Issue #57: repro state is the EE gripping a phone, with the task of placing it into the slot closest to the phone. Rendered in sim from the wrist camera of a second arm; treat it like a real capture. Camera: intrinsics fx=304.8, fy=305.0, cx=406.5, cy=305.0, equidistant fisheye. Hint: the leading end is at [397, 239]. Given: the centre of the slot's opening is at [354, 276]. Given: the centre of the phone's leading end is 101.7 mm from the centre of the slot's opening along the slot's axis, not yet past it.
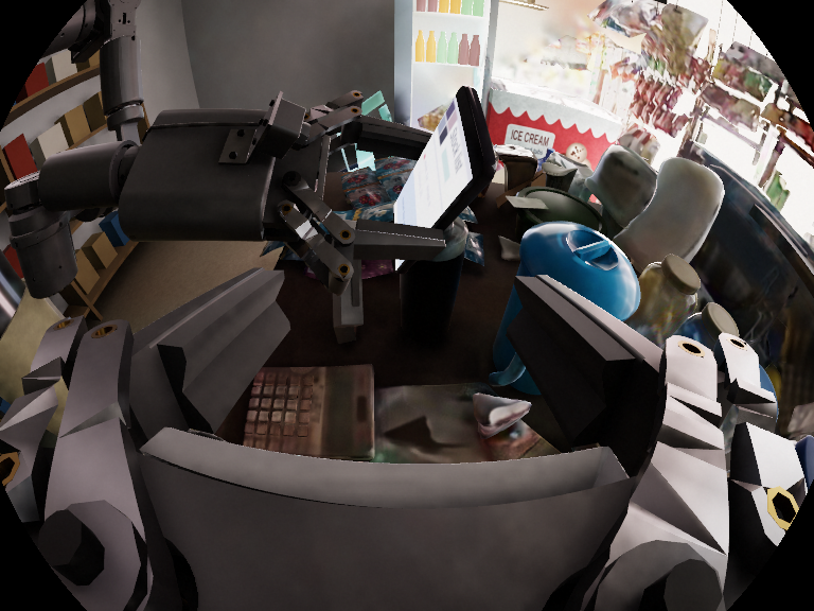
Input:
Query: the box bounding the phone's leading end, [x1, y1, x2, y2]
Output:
[392, 209, 403, 273]
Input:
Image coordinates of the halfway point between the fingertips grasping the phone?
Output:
[446, 194]
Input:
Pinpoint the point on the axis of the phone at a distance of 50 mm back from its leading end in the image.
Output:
[415, 213]
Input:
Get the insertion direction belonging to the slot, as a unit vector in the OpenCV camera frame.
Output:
[-0.43, 0.13, 0.89]
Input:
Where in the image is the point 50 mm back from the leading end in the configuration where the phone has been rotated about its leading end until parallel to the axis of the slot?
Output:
[423, 219]
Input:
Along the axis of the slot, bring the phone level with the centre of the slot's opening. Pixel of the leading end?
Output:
[364, 266]
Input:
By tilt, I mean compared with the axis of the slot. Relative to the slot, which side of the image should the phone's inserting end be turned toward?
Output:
Left
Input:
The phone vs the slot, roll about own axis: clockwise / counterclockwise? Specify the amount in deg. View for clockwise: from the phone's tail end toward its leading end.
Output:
Clockwise, 3°
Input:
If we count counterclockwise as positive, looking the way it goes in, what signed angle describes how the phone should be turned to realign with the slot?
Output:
3°
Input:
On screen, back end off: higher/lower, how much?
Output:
Higher, 5°
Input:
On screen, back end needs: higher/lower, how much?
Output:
Lower, 5°
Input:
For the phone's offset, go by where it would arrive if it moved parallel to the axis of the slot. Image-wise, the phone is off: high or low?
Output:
High
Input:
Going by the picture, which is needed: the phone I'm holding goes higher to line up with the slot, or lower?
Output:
lower
